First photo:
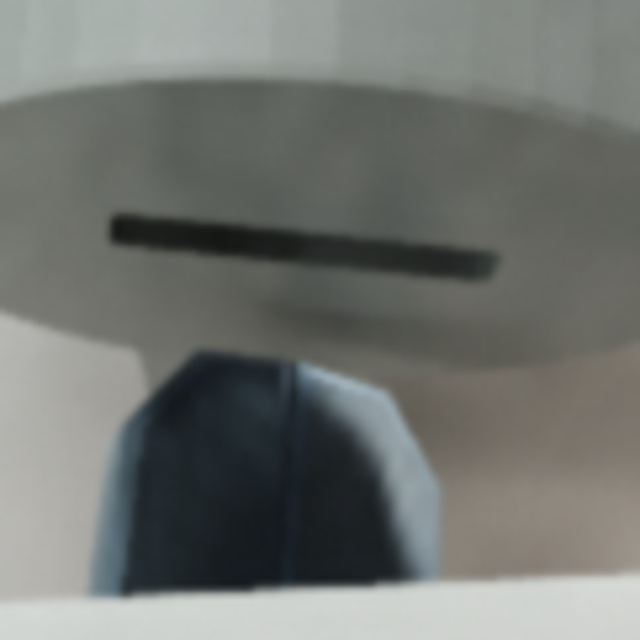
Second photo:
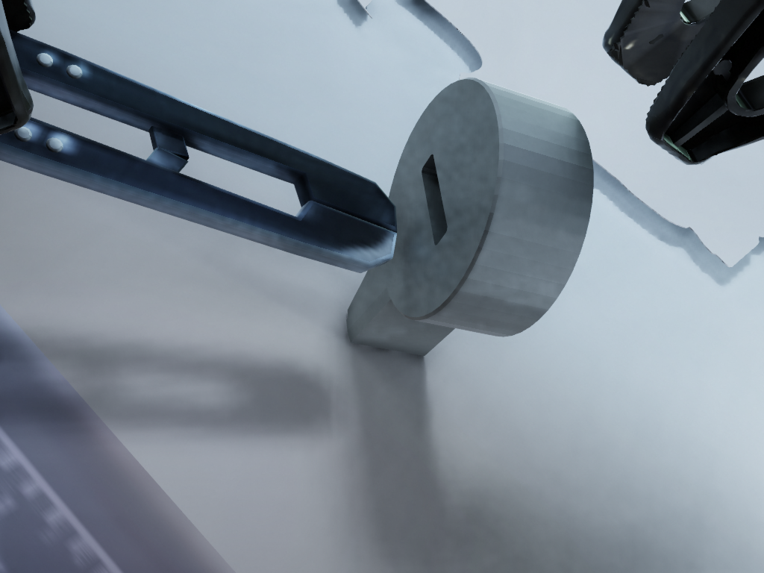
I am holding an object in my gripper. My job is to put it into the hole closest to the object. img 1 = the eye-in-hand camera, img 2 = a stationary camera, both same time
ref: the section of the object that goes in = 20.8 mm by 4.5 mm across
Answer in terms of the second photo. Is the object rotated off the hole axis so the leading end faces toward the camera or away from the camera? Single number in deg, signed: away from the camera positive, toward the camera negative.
+4.9

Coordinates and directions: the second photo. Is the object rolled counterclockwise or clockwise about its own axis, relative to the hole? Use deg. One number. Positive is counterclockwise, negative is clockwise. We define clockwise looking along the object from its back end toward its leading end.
-15.3

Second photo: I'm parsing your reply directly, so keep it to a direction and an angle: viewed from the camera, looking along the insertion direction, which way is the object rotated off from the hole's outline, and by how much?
clockwise 15.3°

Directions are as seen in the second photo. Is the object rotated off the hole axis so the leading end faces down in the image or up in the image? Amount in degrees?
down, 6.1°

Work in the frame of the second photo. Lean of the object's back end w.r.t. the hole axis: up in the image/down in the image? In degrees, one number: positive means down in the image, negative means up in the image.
-6.1

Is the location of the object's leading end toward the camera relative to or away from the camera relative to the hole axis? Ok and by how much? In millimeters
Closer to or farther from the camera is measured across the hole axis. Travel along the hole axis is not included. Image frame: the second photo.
away, 8 mm

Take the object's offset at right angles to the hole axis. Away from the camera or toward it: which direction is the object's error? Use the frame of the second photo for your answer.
Away from the camera.
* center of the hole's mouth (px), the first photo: (304, 248)
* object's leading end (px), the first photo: (283, 369)
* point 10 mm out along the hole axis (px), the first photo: (291, 424)
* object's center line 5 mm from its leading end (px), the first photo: (277, 448)
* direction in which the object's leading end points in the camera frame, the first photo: [0.07, -0.95, 0.29]
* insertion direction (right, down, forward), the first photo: [0.07, -0.98, 0.16]
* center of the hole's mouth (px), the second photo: (433, 198)
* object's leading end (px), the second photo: (392, 236)
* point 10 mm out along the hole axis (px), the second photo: (388, 186)
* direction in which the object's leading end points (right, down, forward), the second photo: [0.84, 0.28, 0.47]
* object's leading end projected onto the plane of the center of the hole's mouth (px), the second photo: (407, 239)
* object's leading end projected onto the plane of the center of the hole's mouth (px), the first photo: (287, 315)
